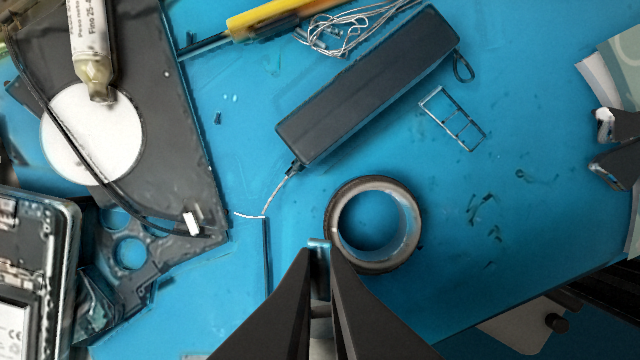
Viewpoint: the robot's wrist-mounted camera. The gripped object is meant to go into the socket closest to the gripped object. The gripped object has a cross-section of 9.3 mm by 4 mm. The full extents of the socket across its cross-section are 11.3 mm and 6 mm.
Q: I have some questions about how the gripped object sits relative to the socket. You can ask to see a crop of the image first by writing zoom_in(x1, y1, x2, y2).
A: zoom_in(270, 220, 380, 330)
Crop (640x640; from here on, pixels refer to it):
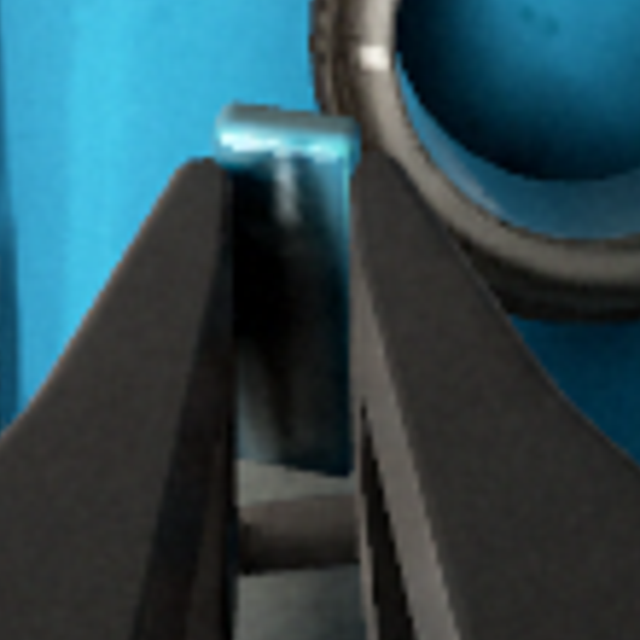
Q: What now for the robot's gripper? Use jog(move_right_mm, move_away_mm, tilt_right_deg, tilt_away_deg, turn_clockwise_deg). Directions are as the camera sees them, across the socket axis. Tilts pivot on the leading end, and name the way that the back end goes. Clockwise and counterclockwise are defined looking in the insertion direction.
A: jog(-0.1, -2.1, -5, 4, -17)
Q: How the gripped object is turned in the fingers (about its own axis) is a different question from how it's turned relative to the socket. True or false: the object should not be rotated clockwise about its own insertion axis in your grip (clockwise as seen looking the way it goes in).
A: True
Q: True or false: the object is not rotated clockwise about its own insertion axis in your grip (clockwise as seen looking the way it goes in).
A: False
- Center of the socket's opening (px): (307, 533)
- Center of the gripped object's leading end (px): (295, 452)
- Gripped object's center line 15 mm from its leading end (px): (290, 292)
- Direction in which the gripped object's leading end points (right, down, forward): [0.02, 0.90, 0.45]
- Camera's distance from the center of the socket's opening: 13.2 cm
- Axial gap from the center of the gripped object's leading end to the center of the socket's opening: 5.5 mm
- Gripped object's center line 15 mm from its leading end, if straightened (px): (269, 284)
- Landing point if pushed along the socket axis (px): (304, 510)
